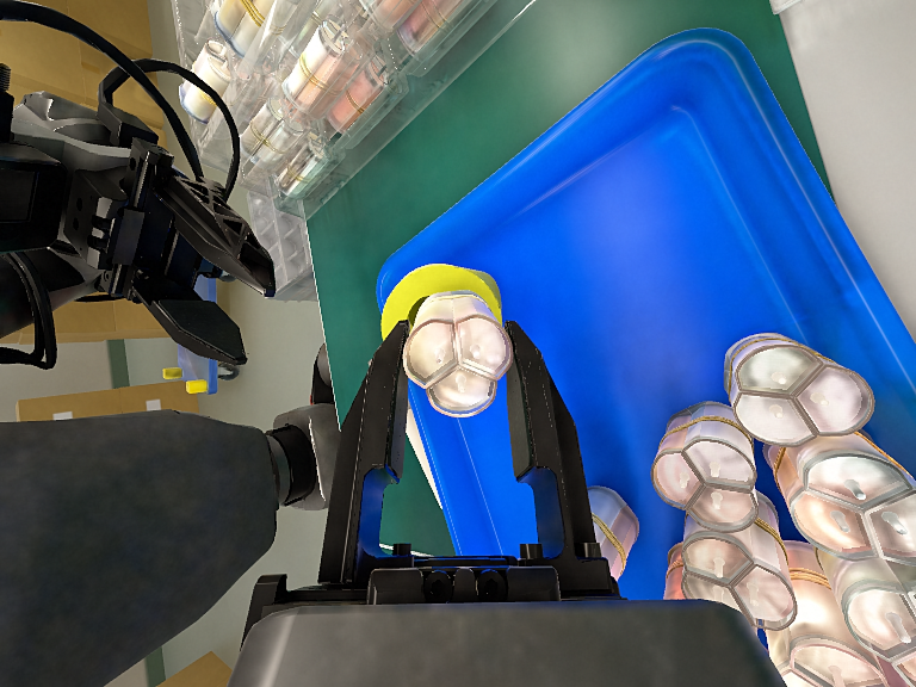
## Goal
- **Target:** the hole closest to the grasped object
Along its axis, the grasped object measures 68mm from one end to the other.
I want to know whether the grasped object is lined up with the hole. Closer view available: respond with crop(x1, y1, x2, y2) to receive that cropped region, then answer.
crop(350, 200, 530, 380)
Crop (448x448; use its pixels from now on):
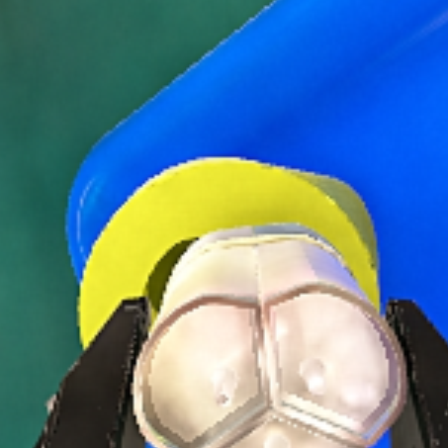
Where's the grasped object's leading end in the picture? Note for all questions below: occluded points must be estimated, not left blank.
[262, 314]
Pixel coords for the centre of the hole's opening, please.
[232, 316]
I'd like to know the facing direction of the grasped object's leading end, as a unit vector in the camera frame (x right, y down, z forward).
[-0.03, -0.23, 0.97]
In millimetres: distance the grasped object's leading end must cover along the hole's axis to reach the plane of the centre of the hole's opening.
Can't tell exactly when looking along the axis: roughly 6 to 26 mm. A look from the side would help.
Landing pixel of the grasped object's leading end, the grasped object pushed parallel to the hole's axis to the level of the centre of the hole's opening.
[255, 299]
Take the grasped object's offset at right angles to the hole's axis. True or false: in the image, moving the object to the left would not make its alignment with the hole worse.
True
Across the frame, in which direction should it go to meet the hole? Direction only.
left
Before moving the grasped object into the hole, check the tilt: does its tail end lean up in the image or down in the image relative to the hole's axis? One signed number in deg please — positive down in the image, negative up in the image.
-0.6
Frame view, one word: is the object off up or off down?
up
